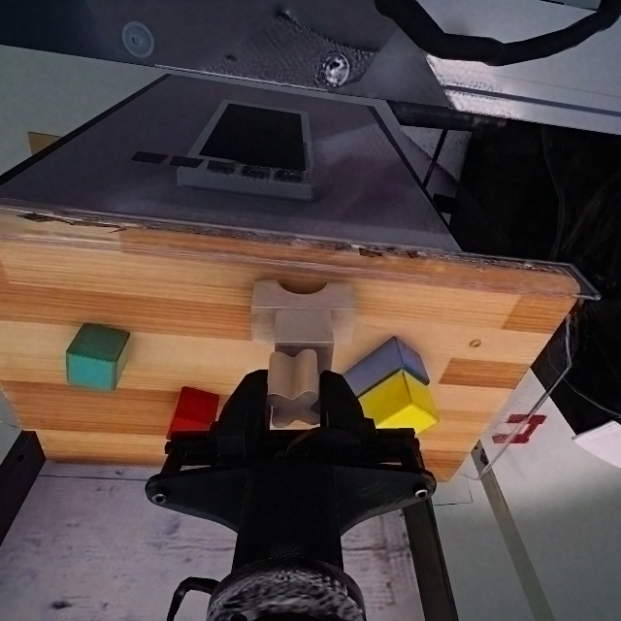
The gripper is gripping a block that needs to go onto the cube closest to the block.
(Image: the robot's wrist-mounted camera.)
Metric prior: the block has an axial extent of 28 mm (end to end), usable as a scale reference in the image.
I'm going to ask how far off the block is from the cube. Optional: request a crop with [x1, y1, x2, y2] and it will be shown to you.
[190, 300, 340, 450]
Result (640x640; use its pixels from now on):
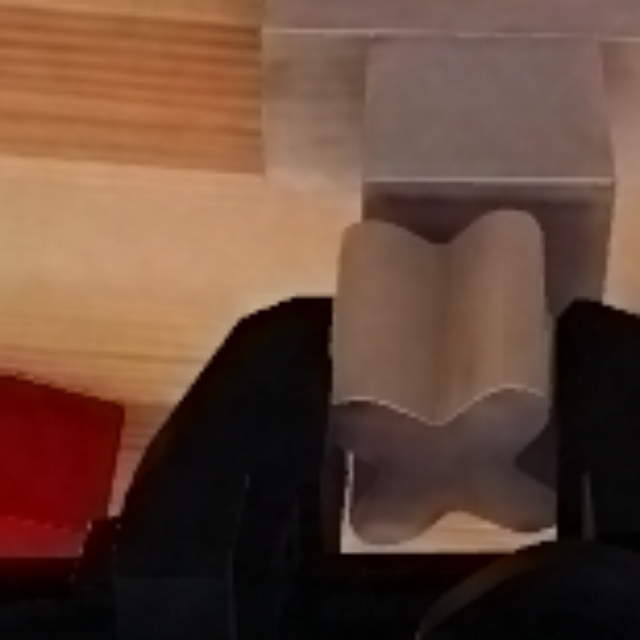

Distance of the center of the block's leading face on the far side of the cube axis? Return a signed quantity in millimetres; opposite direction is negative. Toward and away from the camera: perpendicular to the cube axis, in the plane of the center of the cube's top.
0

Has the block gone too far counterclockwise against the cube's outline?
Yes

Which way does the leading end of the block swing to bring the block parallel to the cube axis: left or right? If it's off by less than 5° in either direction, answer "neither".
neither

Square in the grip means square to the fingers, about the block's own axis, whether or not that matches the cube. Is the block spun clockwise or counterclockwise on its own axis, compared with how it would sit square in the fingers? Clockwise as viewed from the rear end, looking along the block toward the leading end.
counterclockwise

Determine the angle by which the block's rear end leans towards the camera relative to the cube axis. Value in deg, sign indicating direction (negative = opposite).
2

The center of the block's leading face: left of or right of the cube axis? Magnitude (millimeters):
4 mm left

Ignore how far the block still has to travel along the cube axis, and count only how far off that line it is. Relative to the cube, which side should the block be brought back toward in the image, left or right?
Right

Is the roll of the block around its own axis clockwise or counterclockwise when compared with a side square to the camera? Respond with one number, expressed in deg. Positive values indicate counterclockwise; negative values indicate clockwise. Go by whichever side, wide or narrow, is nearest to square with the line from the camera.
8
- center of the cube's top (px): (486, 268)
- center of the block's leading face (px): (450, 287)
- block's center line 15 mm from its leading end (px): (448, 380)
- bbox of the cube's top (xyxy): [360, 178, 620, 349]
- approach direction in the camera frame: [-0.04, -0.62, 0.78]
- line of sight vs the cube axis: 46°

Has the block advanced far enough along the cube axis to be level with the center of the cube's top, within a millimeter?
no
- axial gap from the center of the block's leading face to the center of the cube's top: 3 mm
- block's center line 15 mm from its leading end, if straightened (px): (451, 383)
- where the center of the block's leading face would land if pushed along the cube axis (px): (449, 267)
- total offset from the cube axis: 4 mm
